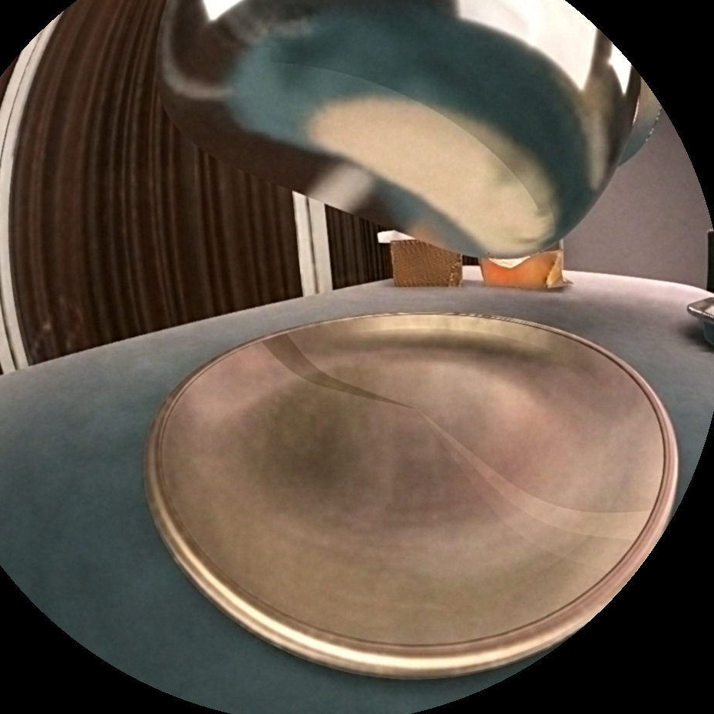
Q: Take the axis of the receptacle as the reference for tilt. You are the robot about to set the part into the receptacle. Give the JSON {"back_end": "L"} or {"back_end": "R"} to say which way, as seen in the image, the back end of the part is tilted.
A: {"back_end": "R"}

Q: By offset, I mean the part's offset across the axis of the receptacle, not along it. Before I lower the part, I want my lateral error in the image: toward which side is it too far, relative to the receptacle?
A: The left.

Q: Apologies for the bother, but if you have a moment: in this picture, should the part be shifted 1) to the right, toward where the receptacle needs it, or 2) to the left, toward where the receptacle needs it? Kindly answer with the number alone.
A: 1

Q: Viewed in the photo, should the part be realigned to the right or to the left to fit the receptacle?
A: Right
